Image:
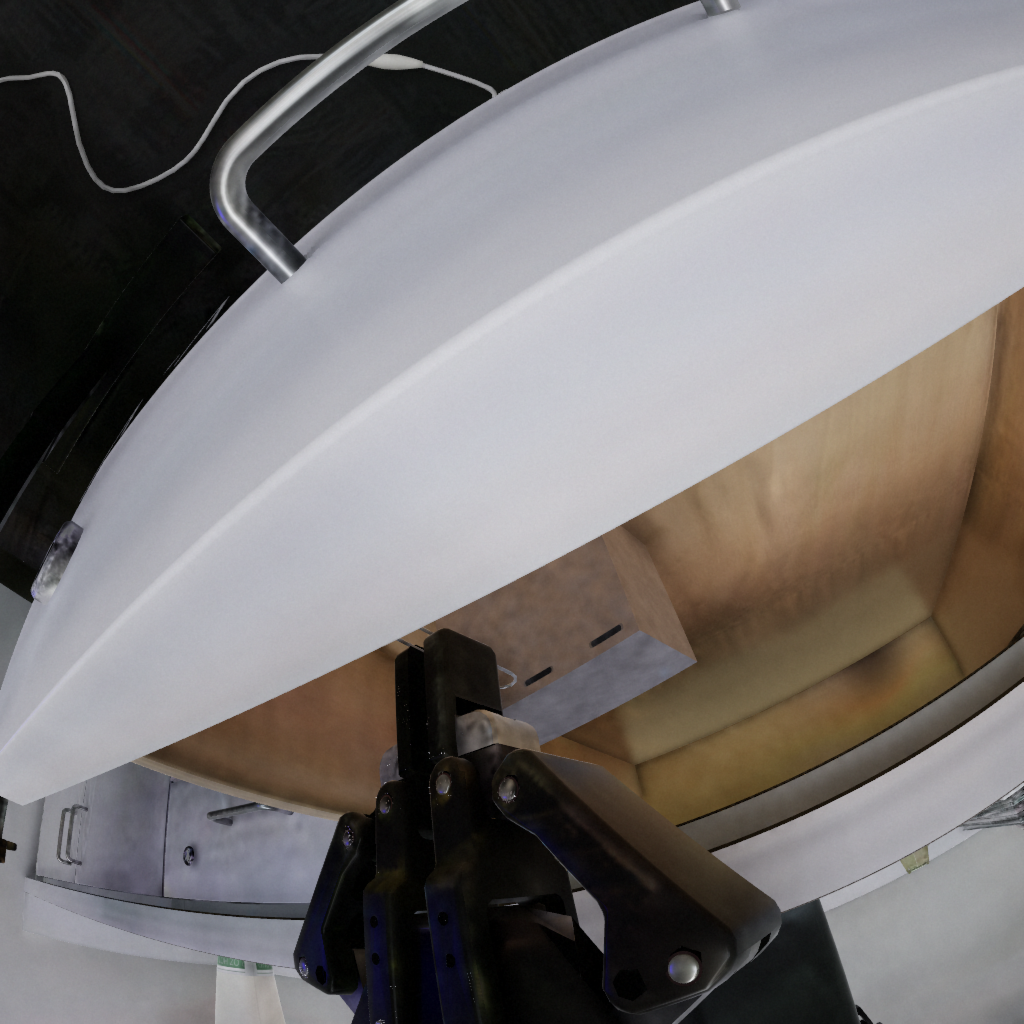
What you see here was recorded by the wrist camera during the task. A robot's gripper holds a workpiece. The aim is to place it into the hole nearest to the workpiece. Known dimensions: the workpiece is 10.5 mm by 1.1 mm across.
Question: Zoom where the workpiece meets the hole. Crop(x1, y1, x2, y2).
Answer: crop(480, 630, 580, 730)
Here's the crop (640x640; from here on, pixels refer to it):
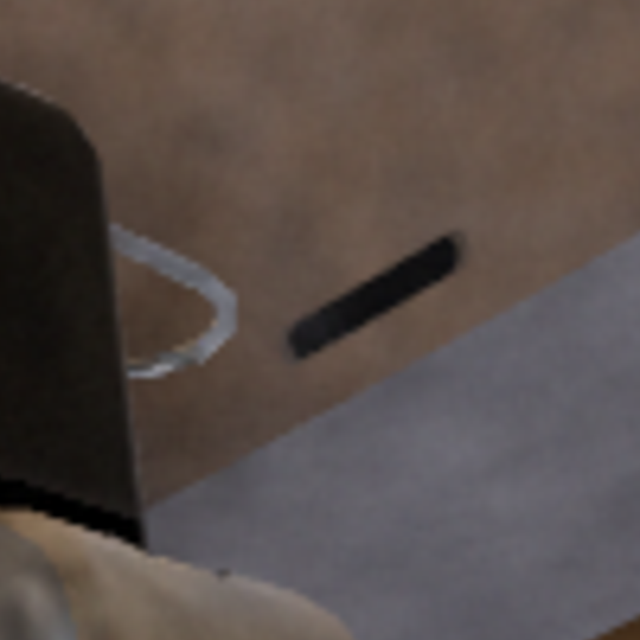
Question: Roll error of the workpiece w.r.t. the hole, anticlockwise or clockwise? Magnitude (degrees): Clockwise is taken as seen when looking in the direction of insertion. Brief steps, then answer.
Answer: Across its leading end, its midline runs from (204, 345) to (206, 363)
Matched to the hole, that would run from (204, 345) to (206, 363)
So it's rolled about 0°
So: 0°
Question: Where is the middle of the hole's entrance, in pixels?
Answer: (372, 299)
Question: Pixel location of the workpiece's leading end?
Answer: (205, 354)
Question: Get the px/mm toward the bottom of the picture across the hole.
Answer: 19.1
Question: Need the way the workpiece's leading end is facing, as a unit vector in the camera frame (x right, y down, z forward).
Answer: [0.68, 0.52, 0.52]
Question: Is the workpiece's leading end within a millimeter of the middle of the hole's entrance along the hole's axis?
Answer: no
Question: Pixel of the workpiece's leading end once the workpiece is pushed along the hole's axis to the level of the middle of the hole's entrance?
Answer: (334, 395)
